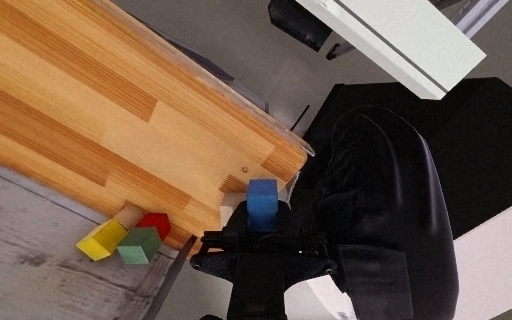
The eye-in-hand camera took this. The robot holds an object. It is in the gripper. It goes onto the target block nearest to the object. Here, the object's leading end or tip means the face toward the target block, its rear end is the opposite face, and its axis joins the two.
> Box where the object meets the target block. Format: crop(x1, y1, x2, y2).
crop(180, 90, 350, 260)
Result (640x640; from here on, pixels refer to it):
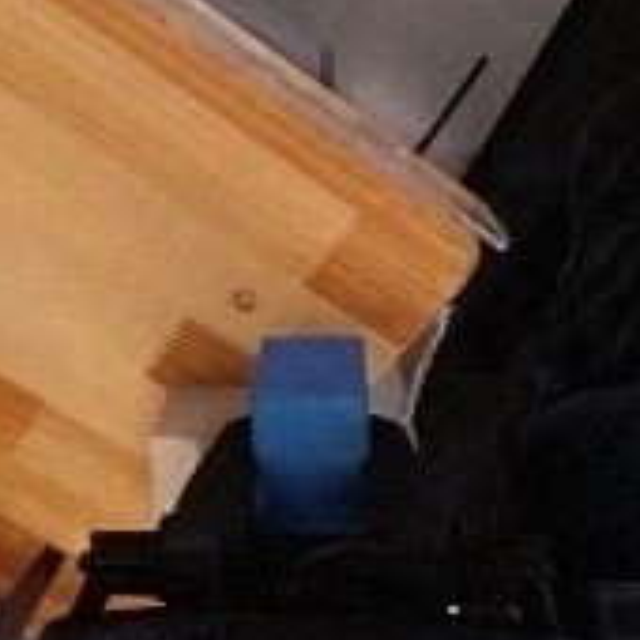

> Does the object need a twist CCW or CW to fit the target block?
It needs a 6° twist CW.

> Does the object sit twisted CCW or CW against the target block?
It sits twisted 6° CCW.

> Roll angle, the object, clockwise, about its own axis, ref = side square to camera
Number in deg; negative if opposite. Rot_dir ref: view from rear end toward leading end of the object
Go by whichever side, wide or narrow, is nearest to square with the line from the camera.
-4

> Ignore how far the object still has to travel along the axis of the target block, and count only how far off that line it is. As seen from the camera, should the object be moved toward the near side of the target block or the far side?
far

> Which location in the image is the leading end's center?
(316, 425)

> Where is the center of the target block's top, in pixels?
(197, 516)

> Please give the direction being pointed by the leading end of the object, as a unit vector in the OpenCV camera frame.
[0.07, -0.38, 0.92]

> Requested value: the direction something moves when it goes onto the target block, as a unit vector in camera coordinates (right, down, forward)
[0.06, -0.39, 0.92]

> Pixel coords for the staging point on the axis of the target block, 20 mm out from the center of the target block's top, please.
(184, 568)

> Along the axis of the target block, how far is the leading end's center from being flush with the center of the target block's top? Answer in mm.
0.8 mm

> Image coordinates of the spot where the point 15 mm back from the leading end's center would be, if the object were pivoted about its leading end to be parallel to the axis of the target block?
(315, 460)

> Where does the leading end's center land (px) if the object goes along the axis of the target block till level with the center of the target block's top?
(316, 424)
